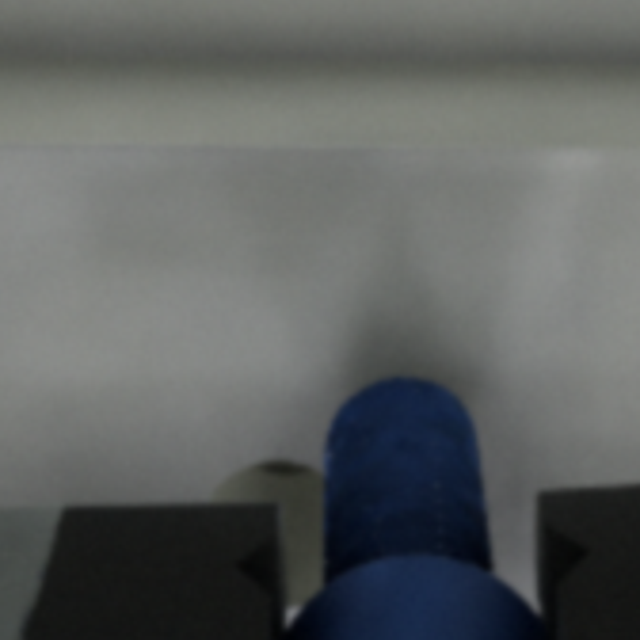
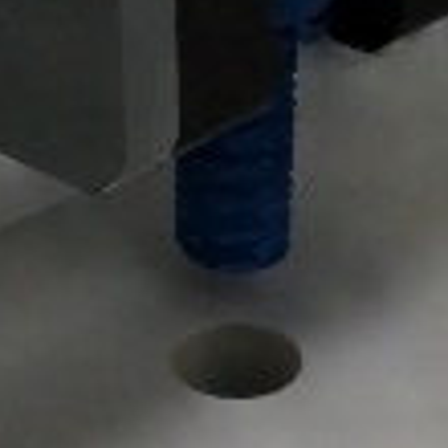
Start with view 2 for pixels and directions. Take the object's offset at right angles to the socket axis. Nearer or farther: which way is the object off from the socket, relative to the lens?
Farther
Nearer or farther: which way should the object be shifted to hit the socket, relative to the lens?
Nearer
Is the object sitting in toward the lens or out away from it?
out
